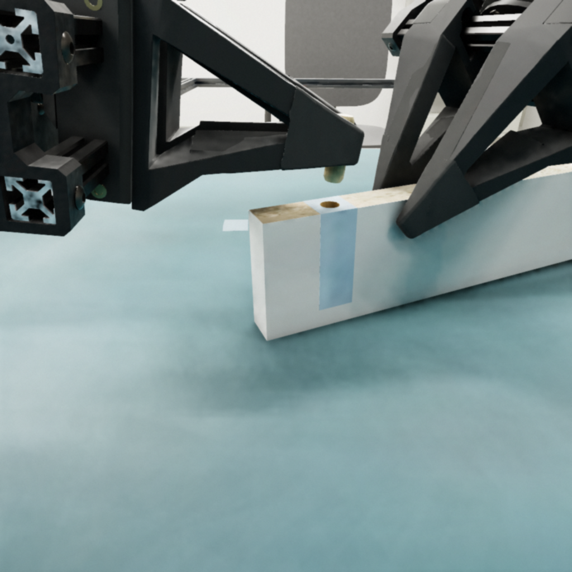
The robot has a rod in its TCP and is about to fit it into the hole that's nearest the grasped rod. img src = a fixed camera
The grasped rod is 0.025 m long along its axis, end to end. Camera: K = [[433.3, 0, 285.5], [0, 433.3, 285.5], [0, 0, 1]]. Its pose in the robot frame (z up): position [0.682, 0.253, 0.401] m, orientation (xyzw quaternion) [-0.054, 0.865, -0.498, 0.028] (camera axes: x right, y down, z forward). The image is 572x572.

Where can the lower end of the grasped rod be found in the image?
(332, 180)
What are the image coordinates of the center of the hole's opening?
(329, 204)
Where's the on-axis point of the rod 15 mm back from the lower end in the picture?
(339, 142)
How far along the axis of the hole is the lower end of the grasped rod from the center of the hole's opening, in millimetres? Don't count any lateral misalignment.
9.7 mm
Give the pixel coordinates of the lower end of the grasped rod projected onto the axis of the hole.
(331, 181)
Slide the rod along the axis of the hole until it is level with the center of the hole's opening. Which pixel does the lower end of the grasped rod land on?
(331, 204)
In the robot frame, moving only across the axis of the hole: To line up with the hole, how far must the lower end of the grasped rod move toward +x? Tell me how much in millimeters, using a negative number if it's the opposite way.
0.6
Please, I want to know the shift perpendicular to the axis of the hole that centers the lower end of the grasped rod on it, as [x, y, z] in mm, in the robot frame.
[0.6, 0.6, 0.0]
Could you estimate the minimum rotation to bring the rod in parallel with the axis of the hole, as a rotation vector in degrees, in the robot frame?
[-1, 7, 0]
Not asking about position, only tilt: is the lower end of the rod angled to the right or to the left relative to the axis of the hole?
left
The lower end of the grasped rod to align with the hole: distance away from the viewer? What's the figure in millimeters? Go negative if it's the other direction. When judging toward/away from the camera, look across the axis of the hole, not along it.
-0.6
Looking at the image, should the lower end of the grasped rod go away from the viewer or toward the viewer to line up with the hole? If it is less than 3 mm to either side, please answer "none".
none
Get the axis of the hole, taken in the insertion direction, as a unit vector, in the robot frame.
[0.00, 0.00, -1.00]
